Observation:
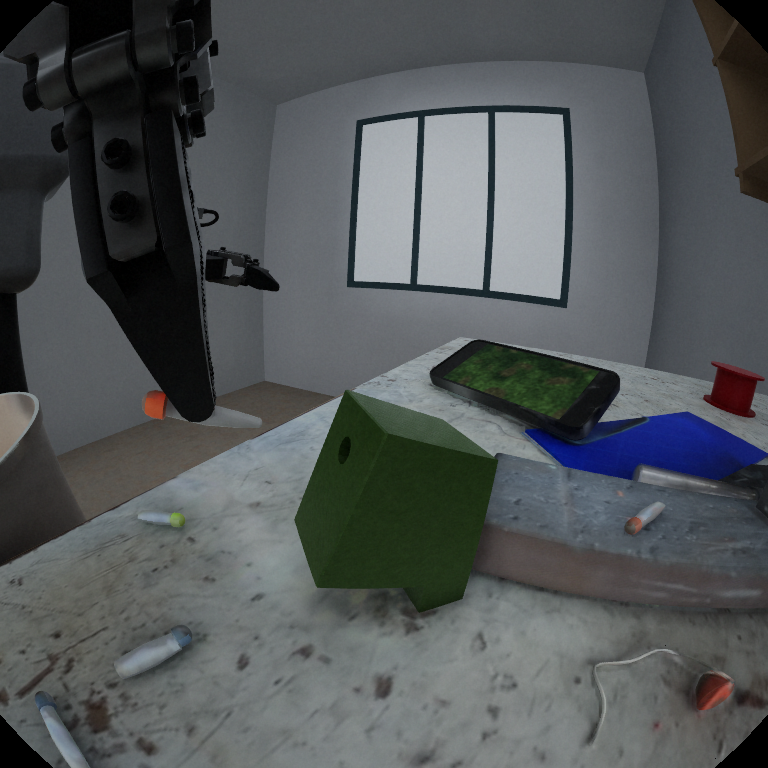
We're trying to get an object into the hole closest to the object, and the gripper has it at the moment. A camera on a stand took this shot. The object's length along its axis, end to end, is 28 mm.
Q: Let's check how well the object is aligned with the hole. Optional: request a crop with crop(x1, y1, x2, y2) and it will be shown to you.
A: crop(100, 310, 370, 580)
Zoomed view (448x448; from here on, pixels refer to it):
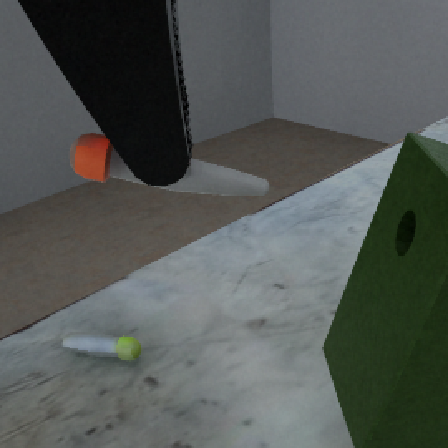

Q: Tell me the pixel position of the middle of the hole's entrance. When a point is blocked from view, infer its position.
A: (405, 232)

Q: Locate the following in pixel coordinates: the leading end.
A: (267, 188)

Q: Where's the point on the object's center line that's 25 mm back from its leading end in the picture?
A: (88, 156)

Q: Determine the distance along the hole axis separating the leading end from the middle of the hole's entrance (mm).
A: 20.3 mm

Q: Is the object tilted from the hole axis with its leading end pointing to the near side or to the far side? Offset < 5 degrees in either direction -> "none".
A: none

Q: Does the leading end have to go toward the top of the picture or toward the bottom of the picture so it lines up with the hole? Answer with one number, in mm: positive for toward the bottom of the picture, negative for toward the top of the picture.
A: 1.4

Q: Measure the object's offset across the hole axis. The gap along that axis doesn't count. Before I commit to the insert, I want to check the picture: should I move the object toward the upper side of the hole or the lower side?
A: Move it toward the lower side in the picture.

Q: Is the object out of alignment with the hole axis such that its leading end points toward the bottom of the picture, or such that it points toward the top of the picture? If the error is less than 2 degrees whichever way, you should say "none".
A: up

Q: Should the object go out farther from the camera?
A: No

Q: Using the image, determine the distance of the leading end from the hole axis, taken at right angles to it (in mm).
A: 3.2 mm
